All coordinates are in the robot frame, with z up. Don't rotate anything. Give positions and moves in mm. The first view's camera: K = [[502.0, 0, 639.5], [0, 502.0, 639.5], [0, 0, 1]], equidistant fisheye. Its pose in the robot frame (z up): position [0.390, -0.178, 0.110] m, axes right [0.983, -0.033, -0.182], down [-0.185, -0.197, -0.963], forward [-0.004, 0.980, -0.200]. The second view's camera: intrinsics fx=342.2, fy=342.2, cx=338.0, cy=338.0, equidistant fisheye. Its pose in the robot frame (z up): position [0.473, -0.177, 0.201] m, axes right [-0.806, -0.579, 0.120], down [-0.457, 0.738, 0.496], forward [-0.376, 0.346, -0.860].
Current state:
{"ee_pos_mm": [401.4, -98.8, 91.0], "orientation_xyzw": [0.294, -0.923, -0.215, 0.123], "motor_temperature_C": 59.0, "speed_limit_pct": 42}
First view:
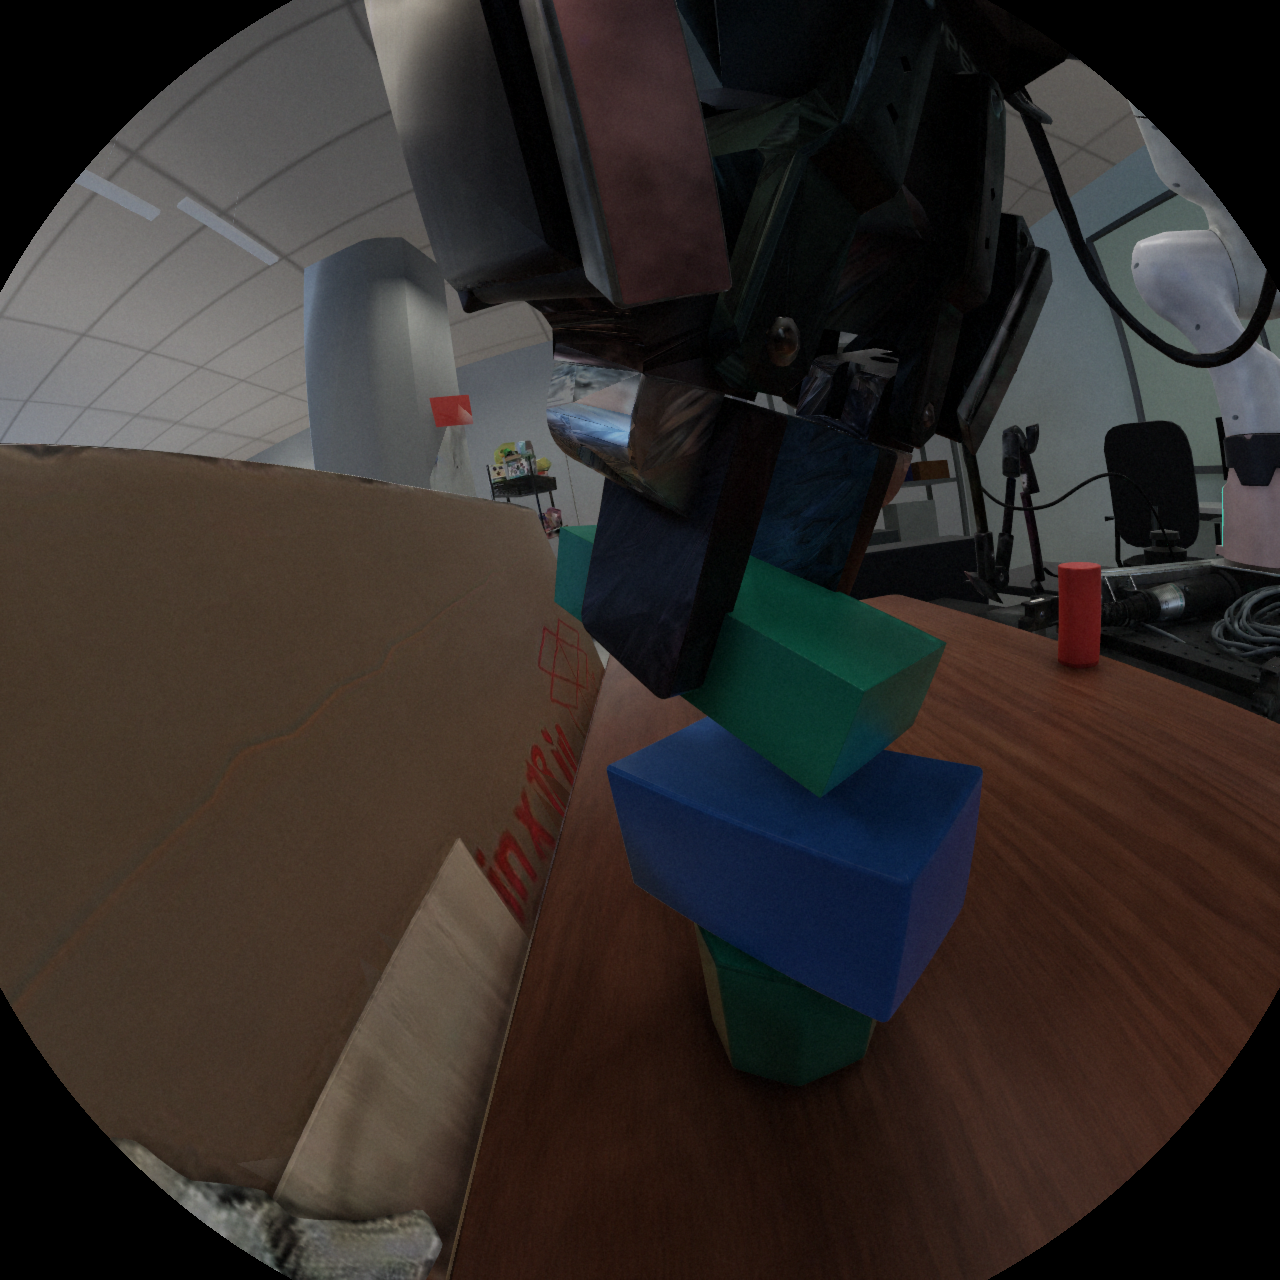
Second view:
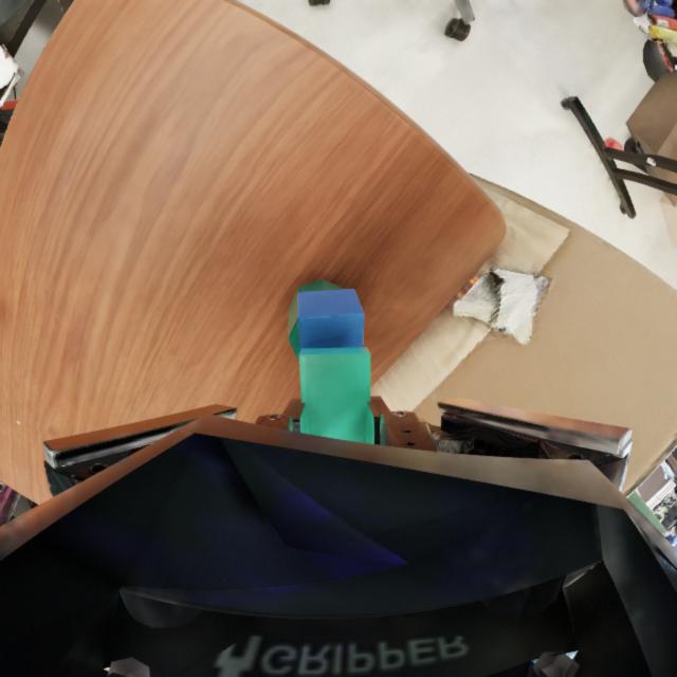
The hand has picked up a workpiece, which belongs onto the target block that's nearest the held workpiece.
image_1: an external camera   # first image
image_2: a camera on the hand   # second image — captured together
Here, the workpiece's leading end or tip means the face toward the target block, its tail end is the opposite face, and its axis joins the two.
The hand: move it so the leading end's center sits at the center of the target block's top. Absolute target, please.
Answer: [407.2, -107.7, 73.1]
